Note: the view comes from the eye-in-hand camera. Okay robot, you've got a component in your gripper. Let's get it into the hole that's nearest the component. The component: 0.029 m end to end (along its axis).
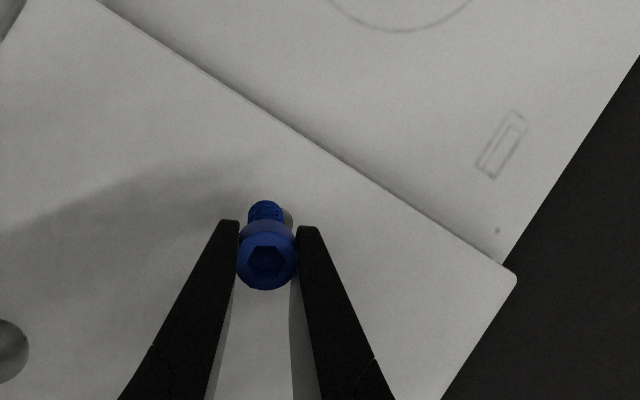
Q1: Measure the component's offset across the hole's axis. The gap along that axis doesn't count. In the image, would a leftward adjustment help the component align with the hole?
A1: No
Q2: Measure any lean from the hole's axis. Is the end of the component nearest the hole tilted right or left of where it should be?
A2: right
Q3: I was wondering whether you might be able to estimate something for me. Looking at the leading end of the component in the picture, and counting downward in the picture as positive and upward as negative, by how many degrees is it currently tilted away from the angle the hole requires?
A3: -2°
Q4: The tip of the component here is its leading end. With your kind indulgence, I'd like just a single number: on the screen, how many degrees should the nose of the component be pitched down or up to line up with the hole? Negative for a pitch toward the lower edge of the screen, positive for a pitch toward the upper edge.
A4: -2°
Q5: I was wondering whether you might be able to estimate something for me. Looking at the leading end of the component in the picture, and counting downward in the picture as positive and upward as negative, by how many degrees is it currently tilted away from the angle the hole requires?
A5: -2°
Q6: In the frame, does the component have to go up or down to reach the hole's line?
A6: It has to go down in the frame.
